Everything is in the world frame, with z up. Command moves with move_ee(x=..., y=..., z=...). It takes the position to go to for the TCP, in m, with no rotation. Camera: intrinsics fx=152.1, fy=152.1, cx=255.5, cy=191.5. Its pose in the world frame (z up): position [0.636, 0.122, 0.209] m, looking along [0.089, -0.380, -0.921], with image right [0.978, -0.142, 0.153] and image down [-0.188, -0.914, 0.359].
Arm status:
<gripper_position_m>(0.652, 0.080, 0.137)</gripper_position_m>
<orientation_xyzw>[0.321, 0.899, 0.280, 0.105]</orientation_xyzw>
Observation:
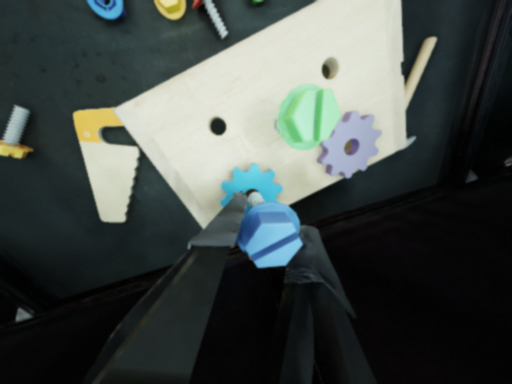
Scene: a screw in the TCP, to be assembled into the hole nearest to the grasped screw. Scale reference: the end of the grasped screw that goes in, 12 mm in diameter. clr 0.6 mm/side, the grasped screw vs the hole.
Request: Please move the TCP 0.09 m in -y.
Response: move_ee(x=0.652, y=-0.010, z=0.137)
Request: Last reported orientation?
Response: [0.321, 0.899, 0.280, 0.105]
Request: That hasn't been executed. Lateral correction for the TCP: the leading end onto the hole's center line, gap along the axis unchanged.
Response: move_ee(x=0.650, y=0.080, z=0.137)
